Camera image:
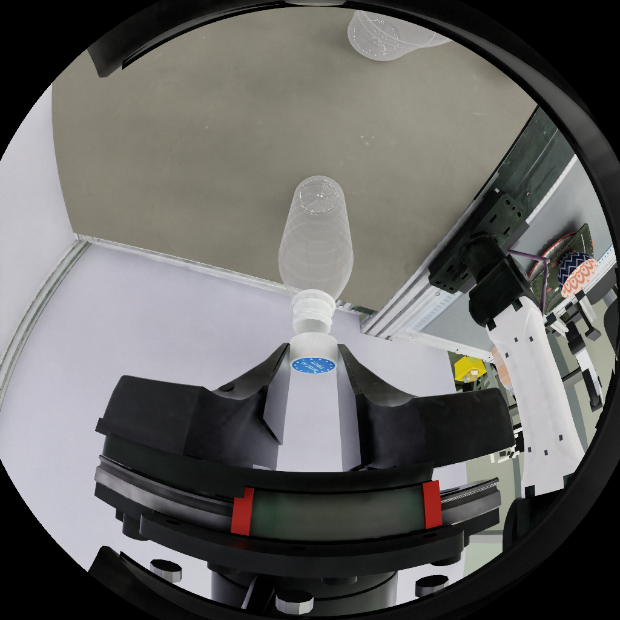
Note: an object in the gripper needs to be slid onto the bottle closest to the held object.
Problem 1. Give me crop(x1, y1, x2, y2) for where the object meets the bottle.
crop(270, 280, 370, 380)
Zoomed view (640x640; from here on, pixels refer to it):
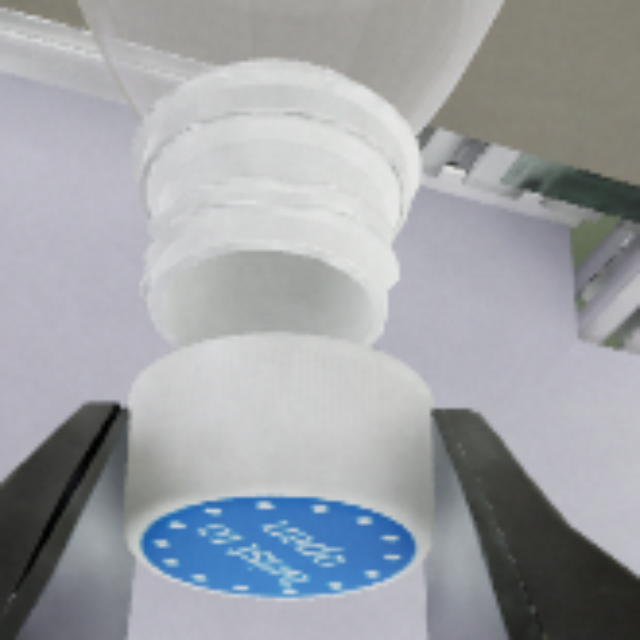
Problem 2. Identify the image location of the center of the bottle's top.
[267, 314]
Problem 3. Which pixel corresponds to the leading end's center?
[281, 408]
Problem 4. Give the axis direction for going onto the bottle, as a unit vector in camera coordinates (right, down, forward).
[0.06, -0.78, 0.62]
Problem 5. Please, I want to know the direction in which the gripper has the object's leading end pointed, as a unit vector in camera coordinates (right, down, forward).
[0.03, -0.81, 0.58]
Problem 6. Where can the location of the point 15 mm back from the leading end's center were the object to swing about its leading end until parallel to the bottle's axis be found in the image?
[273, 542]
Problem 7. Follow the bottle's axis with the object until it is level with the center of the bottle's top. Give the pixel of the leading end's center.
[286, 316]
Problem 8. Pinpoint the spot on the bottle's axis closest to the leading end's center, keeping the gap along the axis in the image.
[261, 406]
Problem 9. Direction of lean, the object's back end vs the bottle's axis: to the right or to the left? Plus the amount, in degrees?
Right, 2°
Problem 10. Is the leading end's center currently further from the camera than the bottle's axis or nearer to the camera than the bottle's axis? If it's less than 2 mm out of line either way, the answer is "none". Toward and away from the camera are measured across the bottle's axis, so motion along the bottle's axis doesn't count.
none
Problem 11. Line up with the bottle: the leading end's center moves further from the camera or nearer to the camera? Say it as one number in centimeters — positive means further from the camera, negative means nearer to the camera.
0.0
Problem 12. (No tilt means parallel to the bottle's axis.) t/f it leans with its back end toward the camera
false
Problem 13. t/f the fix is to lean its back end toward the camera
true
